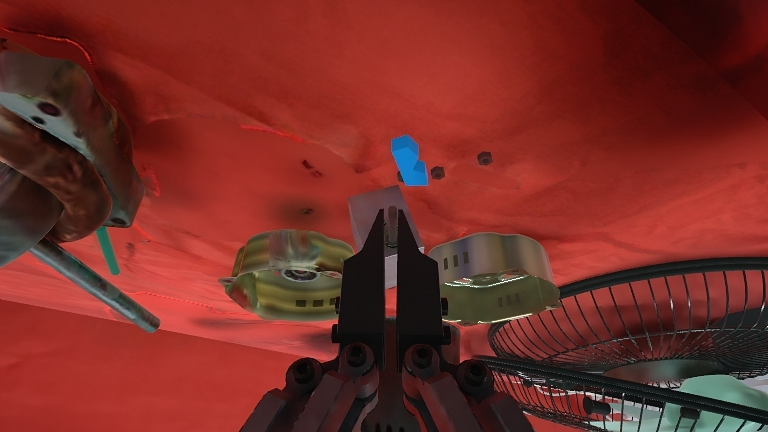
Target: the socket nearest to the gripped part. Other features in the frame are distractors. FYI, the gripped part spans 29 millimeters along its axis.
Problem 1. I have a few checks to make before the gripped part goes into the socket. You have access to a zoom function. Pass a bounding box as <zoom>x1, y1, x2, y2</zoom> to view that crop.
<zoom>340, 180, 440, 280</zoom>
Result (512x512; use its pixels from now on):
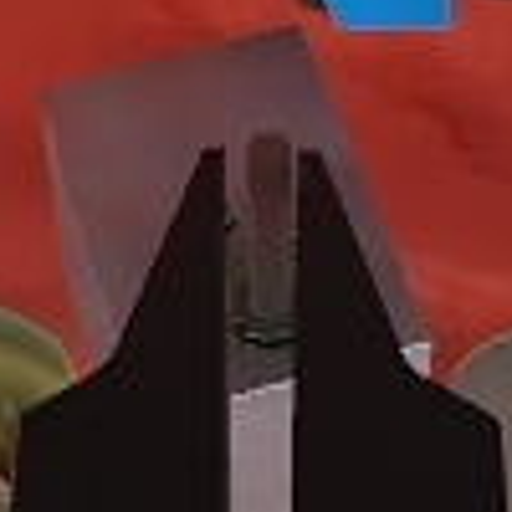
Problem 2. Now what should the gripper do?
Swing the gripped part's back end 5° away from the camera, pivoting on its leading end. Shift the gripped part 2.2 mm away from the camera. Then guide it straight in.
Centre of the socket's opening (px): [271, 302]
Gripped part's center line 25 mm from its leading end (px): [268, 175]
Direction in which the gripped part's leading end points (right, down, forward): [0.02, 0.47, 0.88]
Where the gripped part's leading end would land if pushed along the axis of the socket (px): [268, 324]
